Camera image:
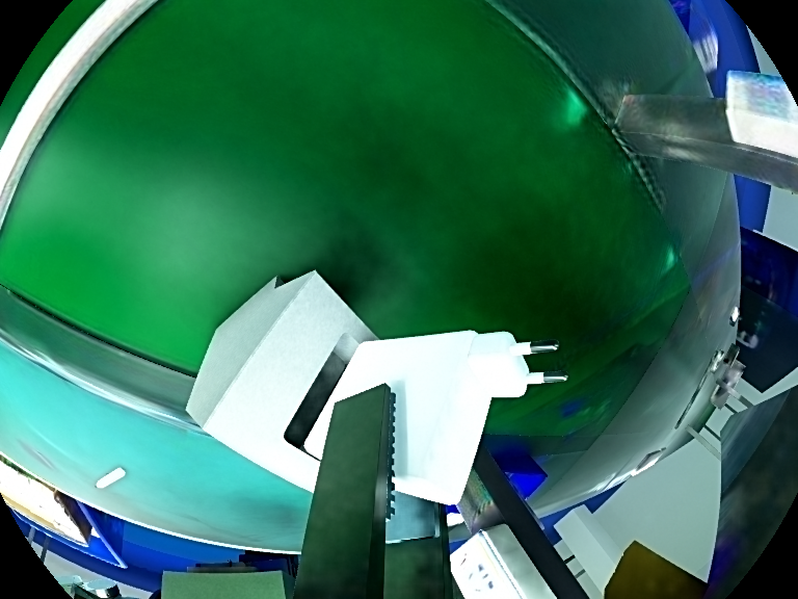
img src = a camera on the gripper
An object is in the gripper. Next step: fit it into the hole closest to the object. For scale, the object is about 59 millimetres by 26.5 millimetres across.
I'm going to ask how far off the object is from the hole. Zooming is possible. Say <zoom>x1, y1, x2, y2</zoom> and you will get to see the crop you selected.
<zoom>200, 159, 640, 599</zoom>
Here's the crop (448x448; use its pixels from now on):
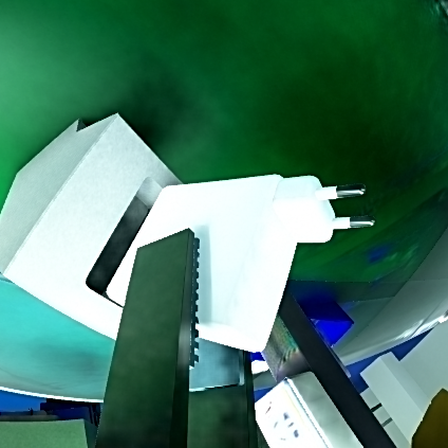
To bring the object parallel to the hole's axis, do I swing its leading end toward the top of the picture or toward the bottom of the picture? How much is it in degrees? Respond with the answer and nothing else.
0 degrees
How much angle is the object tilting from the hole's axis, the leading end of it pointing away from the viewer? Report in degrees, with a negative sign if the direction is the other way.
-1
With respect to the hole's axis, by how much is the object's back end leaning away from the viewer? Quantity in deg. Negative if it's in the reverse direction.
1
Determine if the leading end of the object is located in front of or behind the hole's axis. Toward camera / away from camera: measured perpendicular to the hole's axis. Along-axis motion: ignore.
behind
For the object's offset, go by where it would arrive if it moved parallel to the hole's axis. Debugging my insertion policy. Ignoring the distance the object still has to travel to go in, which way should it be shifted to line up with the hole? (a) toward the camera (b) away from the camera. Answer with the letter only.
a
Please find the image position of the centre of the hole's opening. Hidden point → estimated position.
(137, 242)
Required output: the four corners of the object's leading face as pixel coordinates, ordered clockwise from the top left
(162, 186), (192, 216), (143, 316), (102, 292)
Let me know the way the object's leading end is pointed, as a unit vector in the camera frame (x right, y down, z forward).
[-0.75, 0.16, 0.64]
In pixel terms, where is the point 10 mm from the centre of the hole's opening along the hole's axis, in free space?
(151, 244)
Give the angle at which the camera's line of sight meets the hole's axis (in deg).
36 degrees
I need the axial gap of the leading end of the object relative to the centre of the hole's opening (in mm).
5 mm
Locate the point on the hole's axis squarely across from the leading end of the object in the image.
(143, 243)
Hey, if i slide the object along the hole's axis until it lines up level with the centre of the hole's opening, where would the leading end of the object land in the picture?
(146, 250)
